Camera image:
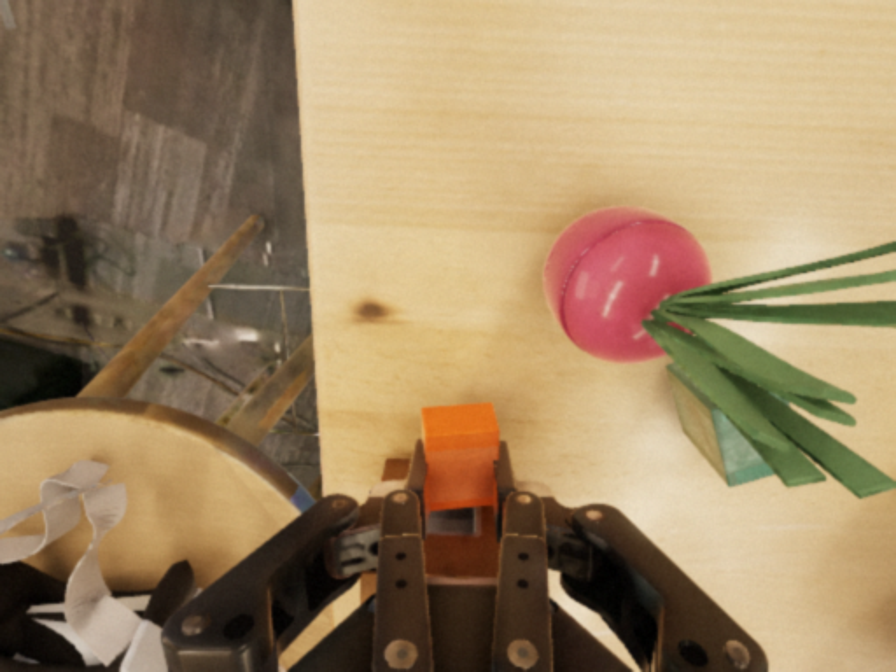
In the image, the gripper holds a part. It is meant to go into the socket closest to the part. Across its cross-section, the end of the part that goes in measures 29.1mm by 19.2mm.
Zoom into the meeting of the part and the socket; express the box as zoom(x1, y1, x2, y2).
zoom(370, 340, 580, 550)
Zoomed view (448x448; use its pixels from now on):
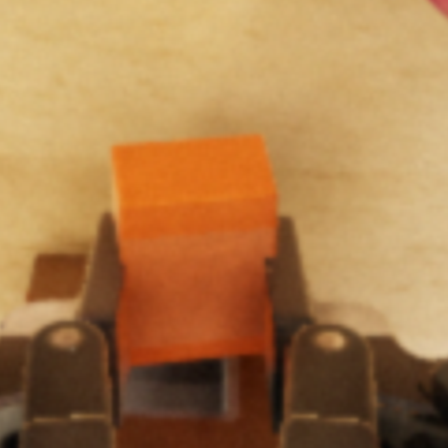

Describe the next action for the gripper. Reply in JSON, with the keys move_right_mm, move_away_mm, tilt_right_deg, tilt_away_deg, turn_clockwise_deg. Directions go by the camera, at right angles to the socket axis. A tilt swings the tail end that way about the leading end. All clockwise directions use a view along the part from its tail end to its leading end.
{"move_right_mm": -8.8, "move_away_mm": -4.5, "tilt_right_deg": 3, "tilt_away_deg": 6, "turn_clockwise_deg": 7}

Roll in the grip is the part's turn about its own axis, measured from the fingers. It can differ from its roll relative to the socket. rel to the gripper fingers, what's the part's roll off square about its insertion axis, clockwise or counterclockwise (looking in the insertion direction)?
counterclockwise

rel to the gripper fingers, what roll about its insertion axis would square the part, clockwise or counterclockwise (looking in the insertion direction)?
clockwise

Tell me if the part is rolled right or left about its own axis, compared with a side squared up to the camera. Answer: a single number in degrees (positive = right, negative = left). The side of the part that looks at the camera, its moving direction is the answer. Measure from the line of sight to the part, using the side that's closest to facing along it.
+8
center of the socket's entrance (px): (147, 366)
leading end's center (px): (195, 324)
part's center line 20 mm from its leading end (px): (195, 244)
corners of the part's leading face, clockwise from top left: (118, 295), (258, 284), (277, 355), (125, 369)
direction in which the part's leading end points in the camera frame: [0.01, 0.90, 0.45]
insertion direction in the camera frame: [-0.05, 0.93, 0.35]
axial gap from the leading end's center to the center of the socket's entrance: 0.007 m
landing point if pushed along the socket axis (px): (193, 353)
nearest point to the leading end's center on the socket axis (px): (148, 336)
